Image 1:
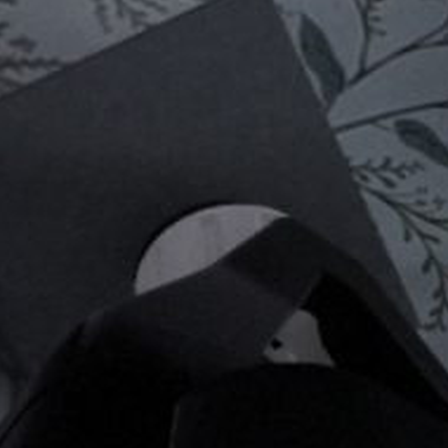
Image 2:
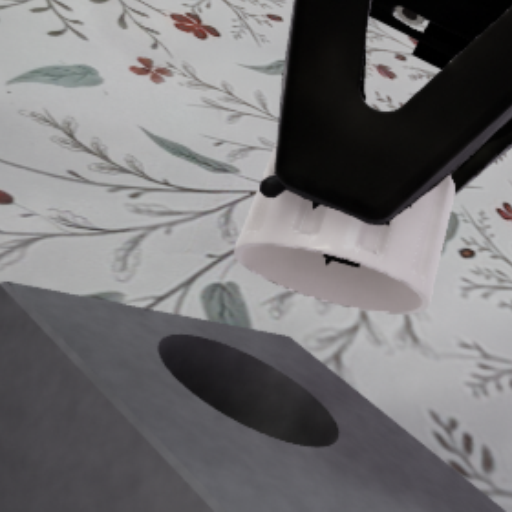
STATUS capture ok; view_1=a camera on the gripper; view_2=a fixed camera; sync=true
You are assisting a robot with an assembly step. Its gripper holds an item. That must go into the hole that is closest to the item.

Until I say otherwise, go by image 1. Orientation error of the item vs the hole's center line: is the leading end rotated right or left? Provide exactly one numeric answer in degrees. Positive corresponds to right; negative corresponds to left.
-1
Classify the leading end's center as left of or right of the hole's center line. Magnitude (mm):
right, 0.4 mm
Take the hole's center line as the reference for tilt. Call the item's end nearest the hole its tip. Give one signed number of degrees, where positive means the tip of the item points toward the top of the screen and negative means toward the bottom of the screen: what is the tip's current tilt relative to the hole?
26
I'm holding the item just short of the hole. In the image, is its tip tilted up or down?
Up
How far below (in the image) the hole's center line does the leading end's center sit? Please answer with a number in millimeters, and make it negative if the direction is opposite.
-4.4
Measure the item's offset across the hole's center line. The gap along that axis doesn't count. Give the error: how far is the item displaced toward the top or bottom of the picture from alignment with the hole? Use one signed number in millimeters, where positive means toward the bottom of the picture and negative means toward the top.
-4.4 mm
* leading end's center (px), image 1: (233,284)
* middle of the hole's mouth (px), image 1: (221,287)
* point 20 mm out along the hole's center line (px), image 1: (231,315)
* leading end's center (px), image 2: (332,281)
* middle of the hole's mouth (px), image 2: (252,387)
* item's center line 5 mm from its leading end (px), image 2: (342,248)
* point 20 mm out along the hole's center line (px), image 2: (324,268)
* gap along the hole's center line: 19.5 mm
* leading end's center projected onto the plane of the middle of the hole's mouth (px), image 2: (259,402)
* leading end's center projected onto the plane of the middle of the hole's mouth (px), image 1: (223,260)
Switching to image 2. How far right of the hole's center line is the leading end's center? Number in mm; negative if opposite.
1.9
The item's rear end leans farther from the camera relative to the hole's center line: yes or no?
yes
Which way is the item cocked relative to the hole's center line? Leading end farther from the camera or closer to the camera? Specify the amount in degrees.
closer, 23°
